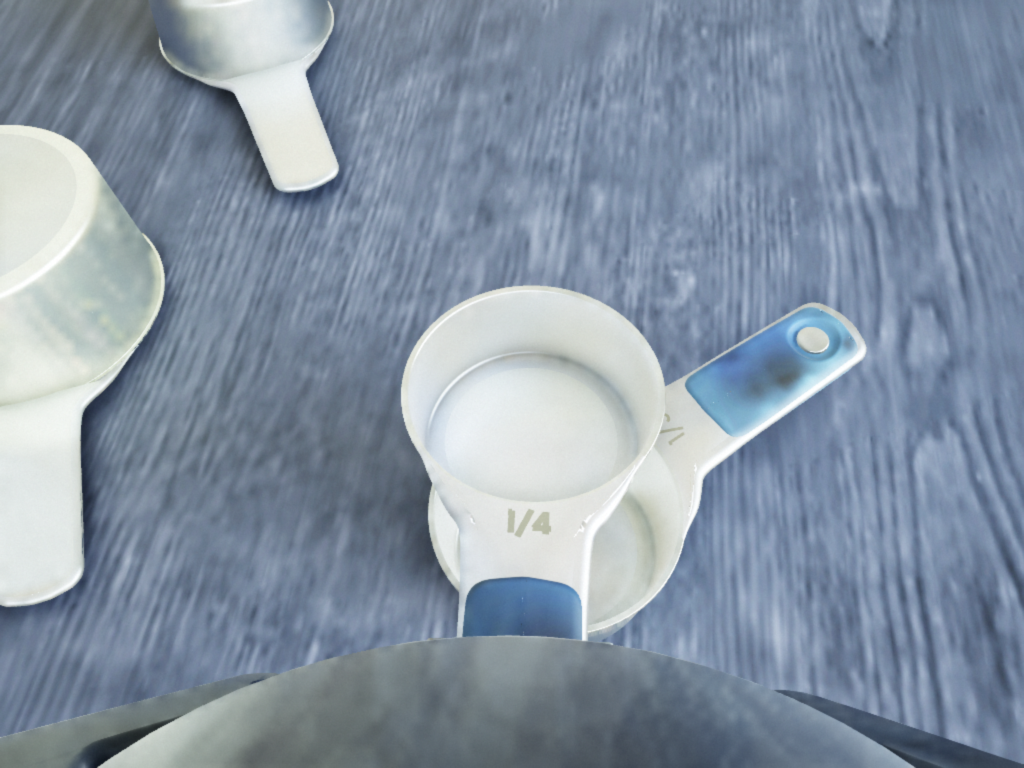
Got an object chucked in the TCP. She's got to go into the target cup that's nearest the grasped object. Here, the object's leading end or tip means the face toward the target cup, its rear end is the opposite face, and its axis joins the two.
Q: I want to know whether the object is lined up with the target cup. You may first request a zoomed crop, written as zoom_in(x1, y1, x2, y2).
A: zoom_in(310, 220, 810, 720)
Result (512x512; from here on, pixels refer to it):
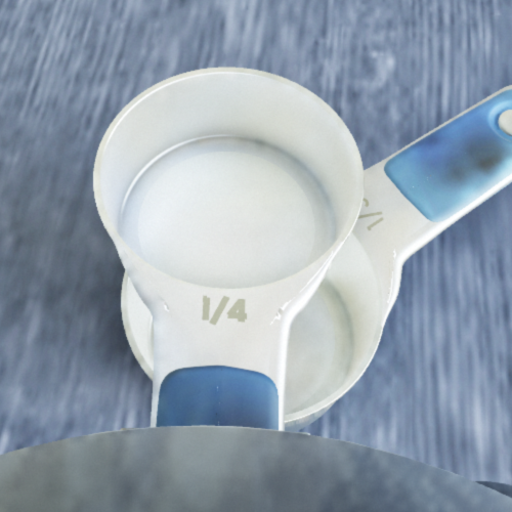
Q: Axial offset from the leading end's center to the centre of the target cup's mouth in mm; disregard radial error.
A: 11.4 mm
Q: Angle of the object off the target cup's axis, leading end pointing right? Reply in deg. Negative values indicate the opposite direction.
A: -1
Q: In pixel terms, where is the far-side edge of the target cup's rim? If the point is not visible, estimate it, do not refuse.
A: (255, 185)
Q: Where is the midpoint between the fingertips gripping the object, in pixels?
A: (214, 483)
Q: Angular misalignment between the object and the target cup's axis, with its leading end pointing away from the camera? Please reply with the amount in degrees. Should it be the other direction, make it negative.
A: -1
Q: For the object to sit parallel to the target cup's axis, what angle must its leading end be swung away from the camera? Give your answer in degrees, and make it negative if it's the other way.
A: 1
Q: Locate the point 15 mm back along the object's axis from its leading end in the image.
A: (227, 194)
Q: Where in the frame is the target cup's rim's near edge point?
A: (249, 419)
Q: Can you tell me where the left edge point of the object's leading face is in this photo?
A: (116, 221)
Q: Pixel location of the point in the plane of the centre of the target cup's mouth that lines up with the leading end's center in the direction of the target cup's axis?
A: (226, 247)
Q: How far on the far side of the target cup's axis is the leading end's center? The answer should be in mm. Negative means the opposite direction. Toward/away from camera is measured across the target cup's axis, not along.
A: 12.7
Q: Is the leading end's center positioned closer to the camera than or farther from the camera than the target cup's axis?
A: Farther
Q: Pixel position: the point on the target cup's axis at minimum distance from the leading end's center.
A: (253, 273)
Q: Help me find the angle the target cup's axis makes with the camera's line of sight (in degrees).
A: 24
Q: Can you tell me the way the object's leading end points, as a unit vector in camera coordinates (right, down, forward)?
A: [0.00, 0.55, 0.84]
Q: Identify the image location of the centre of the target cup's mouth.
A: (252, 293)
